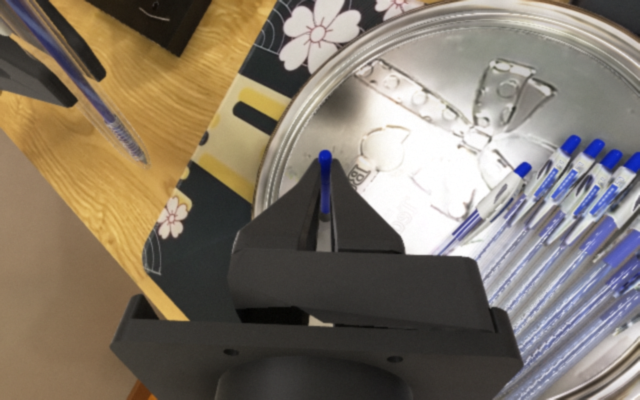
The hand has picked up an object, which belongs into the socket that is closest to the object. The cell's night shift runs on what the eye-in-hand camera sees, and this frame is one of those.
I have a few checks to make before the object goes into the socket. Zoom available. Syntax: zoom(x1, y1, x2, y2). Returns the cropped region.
zoom(290, 170, 390, 270)
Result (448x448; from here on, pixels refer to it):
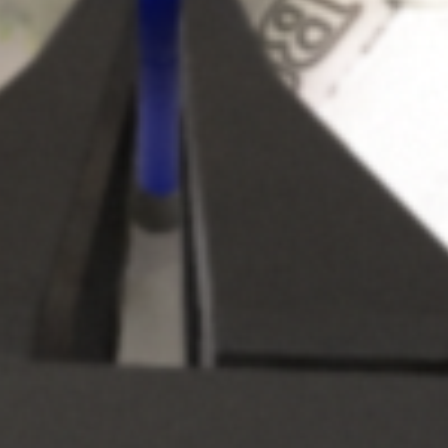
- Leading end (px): x=162, y=175
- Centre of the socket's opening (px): x=157, y=210
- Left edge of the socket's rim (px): x=130, y=204
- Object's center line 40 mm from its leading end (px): x=159, y=12
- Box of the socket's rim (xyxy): [130, 187, 185, 234]
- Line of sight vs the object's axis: 25.6°
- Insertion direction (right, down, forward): [-0.12, 0.58, 0.81]
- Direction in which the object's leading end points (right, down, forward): [0.02, 0.45, 0.89]
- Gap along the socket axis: 5.4 mm
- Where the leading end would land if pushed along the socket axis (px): x=156, y=198

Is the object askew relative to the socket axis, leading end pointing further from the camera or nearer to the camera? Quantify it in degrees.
Further, 10.2°

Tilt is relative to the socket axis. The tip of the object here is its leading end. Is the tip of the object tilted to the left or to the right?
The tip is tilted to the right.

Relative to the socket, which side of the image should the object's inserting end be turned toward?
Left

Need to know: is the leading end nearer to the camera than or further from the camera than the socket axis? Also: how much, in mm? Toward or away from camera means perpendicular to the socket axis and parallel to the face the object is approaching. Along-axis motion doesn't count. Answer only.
Further, 1.9 mm
